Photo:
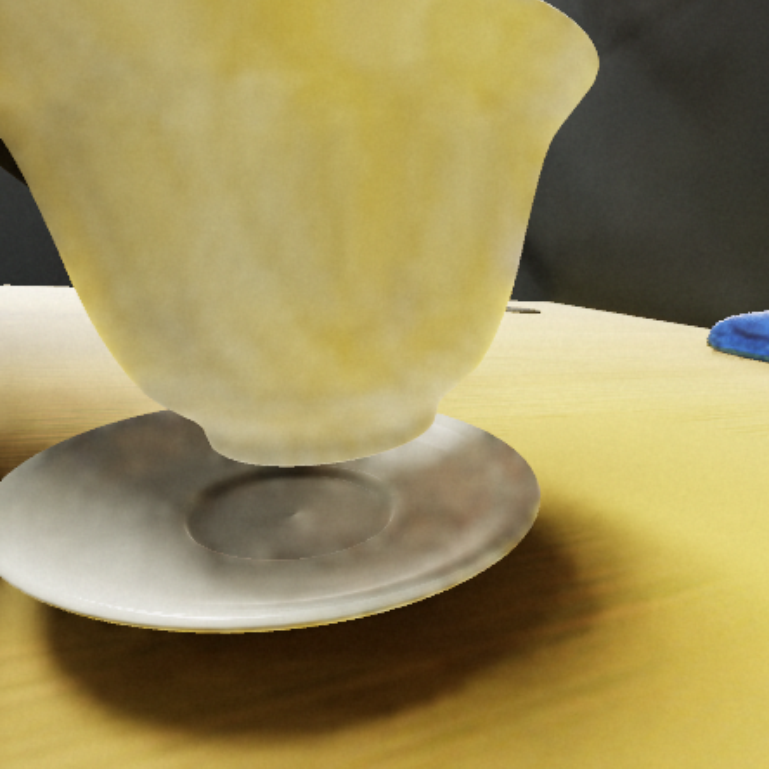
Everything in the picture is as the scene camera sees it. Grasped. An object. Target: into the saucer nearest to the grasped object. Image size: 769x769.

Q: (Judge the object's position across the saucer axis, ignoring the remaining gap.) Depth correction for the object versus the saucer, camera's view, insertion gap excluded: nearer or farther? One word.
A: farther

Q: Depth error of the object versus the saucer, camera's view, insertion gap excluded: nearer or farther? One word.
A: nearer

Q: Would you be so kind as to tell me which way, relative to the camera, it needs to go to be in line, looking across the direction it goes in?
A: Away from the camera

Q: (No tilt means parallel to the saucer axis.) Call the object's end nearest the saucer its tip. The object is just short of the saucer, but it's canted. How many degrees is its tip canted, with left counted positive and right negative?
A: -6°

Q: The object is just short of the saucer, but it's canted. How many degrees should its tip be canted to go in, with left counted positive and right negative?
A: +6°

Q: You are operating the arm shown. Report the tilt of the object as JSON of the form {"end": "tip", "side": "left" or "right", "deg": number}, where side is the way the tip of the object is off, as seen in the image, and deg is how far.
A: {"end": "tip", "side": "right", "deg": 6}

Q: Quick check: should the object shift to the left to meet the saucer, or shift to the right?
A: It should shift to the left.
